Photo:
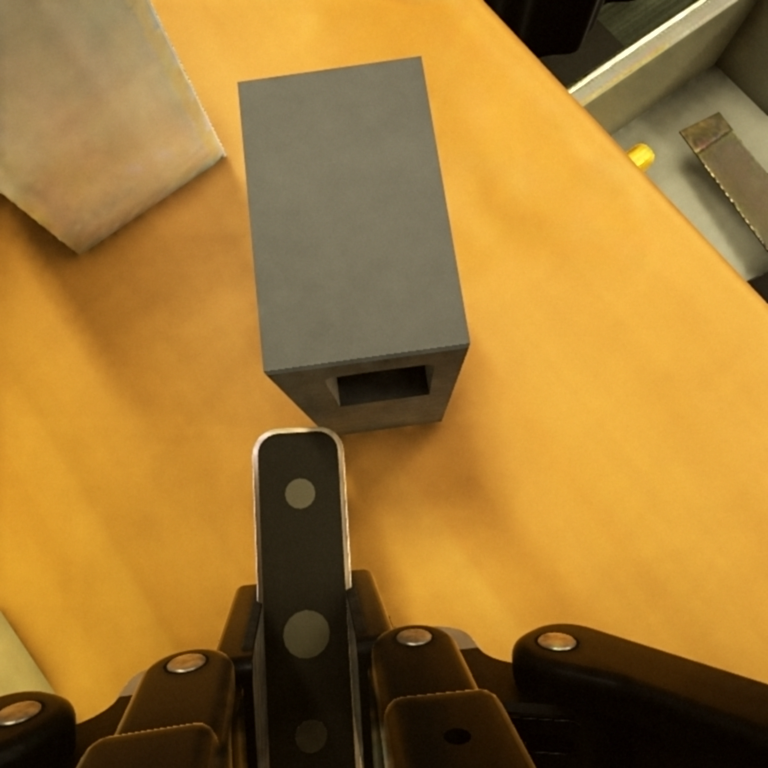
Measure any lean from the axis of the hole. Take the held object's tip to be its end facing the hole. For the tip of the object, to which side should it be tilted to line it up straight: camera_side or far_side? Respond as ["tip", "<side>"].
["tip", "far_side"]
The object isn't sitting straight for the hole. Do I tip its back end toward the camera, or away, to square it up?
Toward
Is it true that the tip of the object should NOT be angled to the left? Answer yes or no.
no
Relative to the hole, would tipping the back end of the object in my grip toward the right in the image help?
Yes
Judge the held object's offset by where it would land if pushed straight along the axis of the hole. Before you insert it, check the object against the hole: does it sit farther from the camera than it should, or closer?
Farther
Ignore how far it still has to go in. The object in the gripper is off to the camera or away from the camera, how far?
Away from the camera, 17.0 mm.
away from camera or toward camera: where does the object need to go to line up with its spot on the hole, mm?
toward camera, 17.0 mm
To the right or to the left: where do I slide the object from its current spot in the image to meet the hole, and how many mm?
To the right, 17.5 mm
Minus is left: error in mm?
-17.5 mm
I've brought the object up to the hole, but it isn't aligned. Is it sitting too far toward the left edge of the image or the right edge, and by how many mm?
The left edge, 17.5 mm
